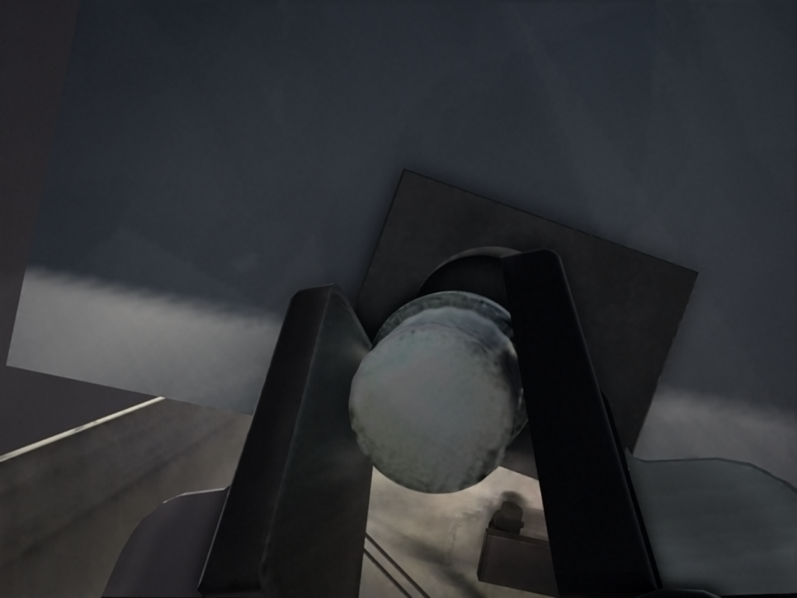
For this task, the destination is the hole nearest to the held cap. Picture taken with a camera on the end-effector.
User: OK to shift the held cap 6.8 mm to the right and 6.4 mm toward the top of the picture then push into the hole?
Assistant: Not yet. Swing the held cap's tail end 11.6 deg to the right and 4.1 deg toward the top of the picture, pivoting on its leading end. Then make that move, and push it straight in.
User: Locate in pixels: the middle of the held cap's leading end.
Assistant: (454, 369)
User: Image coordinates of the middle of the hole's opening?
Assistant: (491, 328)
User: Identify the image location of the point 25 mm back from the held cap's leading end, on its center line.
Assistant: (428, 413)
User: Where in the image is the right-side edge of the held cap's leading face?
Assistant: (535, 372)
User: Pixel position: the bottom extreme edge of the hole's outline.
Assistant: (491, 410)
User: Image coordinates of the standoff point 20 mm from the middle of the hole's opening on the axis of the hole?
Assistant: (515, 335)
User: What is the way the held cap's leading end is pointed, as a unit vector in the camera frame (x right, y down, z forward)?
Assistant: [0.23, -0.06, 0.97]
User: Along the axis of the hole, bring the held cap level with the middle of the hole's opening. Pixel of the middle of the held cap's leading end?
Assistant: (451, 365)
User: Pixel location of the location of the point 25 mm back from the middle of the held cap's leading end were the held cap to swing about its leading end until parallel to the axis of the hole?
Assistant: (473, 398)
